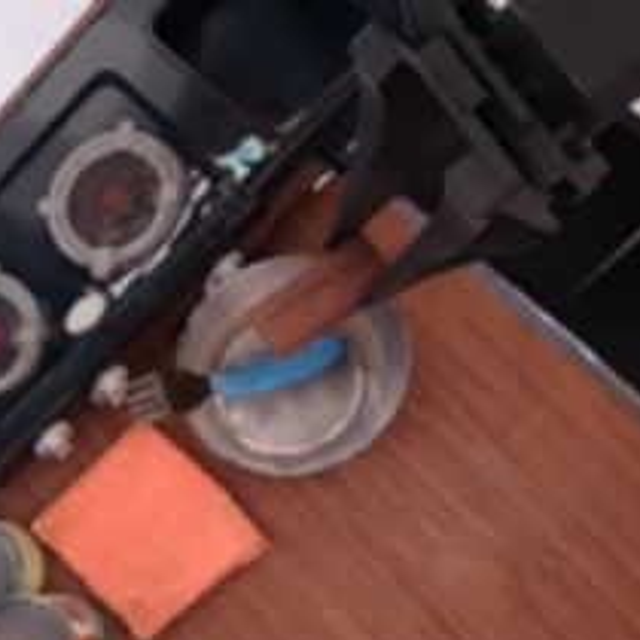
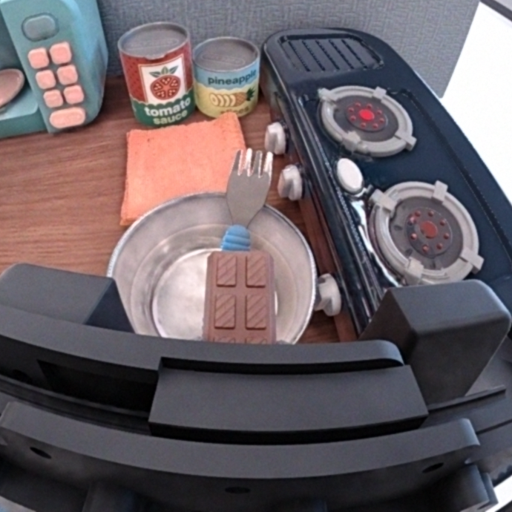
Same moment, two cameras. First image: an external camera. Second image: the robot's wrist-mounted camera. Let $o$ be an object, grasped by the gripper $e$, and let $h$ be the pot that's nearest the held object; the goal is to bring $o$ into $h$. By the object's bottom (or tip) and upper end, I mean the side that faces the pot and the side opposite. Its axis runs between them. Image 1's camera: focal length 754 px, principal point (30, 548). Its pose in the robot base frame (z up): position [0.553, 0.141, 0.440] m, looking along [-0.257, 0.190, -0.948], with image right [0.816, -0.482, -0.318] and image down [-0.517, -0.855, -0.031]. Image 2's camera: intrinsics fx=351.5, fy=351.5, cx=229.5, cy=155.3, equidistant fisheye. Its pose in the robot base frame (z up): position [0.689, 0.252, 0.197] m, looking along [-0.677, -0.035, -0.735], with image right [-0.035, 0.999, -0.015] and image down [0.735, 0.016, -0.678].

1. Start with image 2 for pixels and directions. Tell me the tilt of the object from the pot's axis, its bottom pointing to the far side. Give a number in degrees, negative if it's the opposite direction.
1
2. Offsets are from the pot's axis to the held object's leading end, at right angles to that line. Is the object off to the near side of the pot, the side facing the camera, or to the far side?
near
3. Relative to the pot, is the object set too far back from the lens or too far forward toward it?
Too far forward toward the lens, 29.8 mm.
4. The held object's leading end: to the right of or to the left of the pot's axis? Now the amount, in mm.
13.2 mm right
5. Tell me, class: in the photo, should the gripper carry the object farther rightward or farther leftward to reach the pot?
It should carry it farther leftward.
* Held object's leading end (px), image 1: (318, 299)
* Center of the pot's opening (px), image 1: (287, 364)
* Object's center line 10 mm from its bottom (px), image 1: (319, 292)
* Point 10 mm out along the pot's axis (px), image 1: (287, 359)
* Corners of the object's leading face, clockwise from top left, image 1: (242, 312), (359, 232), (399, 285), (278, 364)
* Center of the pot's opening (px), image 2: (209, 275)
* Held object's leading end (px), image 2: (239, 318)
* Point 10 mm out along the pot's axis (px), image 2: (208, 268)
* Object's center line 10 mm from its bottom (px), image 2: (240, 312)
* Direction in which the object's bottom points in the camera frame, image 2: [-0.01, 0.67, 0.74]
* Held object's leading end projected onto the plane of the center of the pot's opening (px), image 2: (239, 325)
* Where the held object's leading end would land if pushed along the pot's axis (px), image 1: (317, 308)
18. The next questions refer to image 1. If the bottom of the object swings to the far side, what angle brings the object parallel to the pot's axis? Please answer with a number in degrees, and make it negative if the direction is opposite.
1
